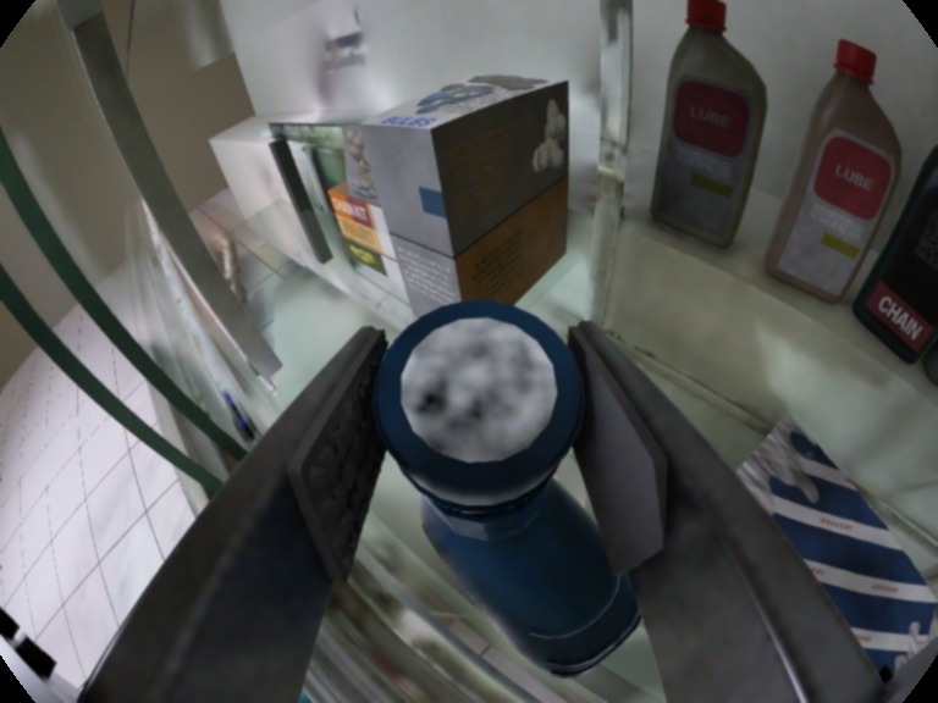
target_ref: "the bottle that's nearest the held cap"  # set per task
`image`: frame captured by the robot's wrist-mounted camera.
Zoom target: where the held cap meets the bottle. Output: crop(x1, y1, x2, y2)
crop(330, 320, 590, 580)
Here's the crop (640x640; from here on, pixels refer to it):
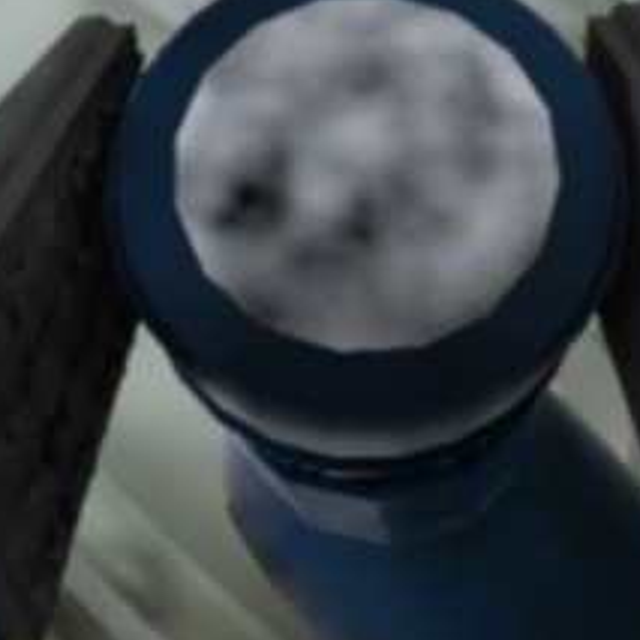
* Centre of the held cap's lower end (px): (366, 259)
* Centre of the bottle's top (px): (375, 331)
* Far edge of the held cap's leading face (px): (329, 69)
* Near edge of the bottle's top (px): (409, 495)
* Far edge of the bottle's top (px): (345, 191)
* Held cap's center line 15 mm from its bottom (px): (366, 207)
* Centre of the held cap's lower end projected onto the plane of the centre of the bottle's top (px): (375, 304)
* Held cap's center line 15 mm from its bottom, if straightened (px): (348, 171)
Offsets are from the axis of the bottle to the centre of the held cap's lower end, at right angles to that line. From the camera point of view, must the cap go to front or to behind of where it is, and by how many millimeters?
To front, 3.2 mm
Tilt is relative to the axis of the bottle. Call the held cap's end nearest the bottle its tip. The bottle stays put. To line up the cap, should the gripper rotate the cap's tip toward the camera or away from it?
Rotate the tip 14° toward the camera.
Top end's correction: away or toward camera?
away
